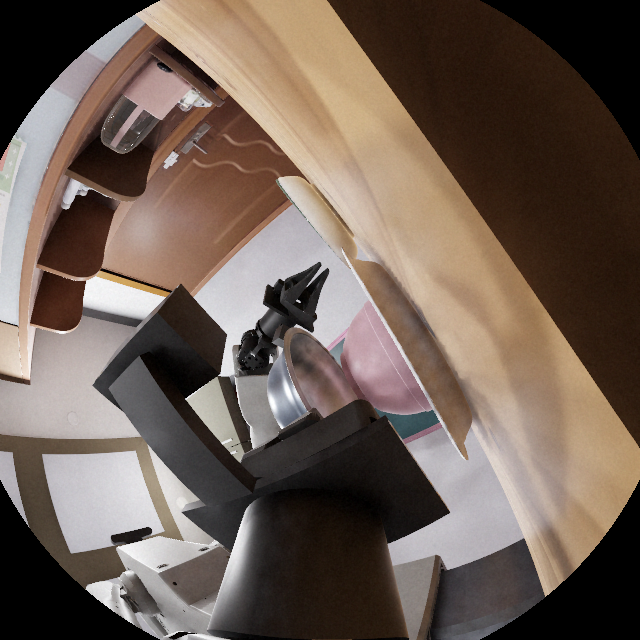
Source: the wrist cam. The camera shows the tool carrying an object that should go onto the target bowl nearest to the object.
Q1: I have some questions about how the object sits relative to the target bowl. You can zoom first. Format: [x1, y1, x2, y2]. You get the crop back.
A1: [250, 320, 440, 510]
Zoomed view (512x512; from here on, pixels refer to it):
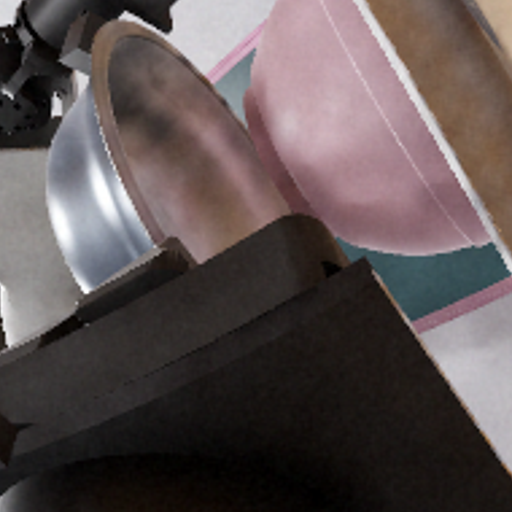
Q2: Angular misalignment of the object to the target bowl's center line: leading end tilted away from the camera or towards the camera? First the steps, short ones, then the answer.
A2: Leading end at (230, 186)
50 mm back along its center line: (129, 245)
If it were straight, that would be at (131, 239)
The difference has a component of 4.6 px towards the camera
At about 1.29 px/mm, that's 4.6 / 1.29 = 3.6 mm
Its rear end leans asin(3.6 / 50) = 4° that way, so its leading end points away from the camera
=> Away
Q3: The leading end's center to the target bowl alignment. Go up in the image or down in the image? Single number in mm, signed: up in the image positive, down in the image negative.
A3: -3.4
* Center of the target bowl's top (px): (293, 161)
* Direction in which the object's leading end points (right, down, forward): [0.80, -0.56, -0.21]
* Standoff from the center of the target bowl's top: 25.0 mm
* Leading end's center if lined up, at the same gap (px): (239, 191)
